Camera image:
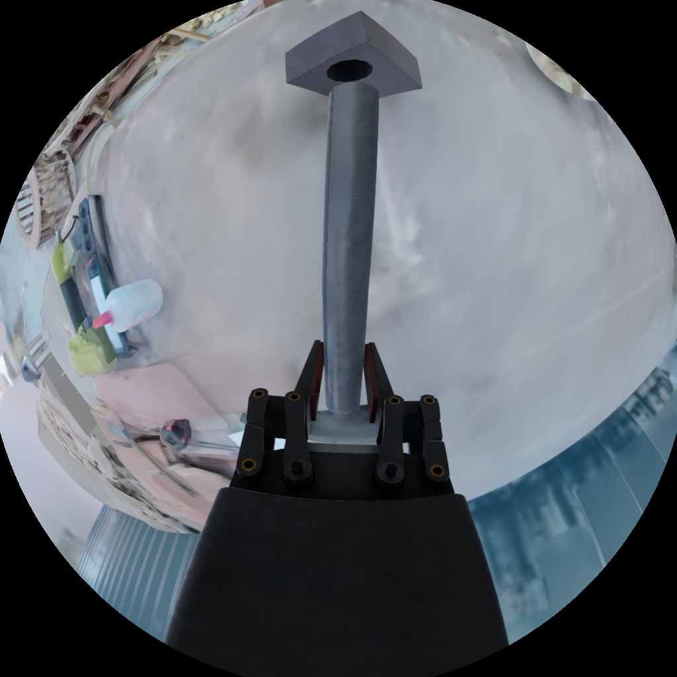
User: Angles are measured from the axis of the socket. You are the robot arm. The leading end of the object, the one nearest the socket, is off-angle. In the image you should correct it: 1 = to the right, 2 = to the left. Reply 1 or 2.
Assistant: 2
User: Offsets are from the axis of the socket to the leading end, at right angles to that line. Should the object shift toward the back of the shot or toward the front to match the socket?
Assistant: Toward the back
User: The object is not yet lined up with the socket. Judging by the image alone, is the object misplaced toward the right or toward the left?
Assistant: Toward the right
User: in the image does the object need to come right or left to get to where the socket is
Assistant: left
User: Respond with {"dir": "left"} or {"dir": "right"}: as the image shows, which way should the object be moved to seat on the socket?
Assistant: {"dir": "left"}
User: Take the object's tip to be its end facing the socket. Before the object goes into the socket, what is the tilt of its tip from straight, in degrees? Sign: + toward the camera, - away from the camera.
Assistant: -5°
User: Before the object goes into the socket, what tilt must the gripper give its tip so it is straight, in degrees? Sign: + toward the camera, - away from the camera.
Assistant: +5°
